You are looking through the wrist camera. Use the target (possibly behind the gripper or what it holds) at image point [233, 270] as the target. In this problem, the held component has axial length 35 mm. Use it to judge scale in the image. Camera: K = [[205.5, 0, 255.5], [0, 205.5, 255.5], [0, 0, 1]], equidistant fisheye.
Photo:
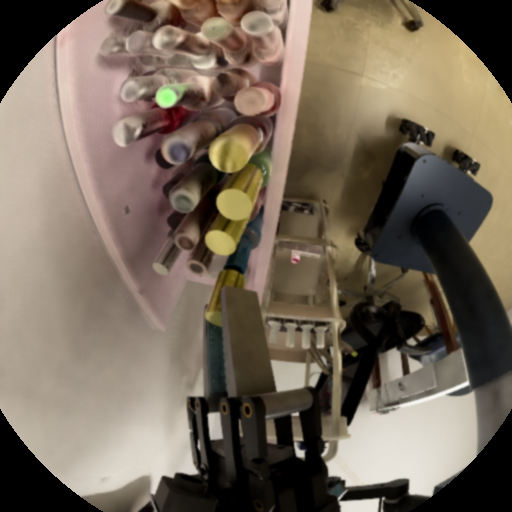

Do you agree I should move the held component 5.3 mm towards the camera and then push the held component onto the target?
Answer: Not yet. Tilt the held component's rear end 3° away from the camera, pivoting on its leading end. Then make that move, and push it straight on.
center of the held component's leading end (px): [231, 279]
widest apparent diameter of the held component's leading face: 29 px
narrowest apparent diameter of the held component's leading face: 18 px
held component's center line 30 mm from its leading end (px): [222, 313]
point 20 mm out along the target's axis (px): [227, 293]
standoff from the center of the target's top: 3.7 mm
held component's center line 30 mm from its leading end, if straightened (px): [221, 314]
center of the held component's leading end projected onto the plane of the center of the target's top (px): [232, 275]
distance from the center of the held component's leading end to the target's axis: 5.3 mm
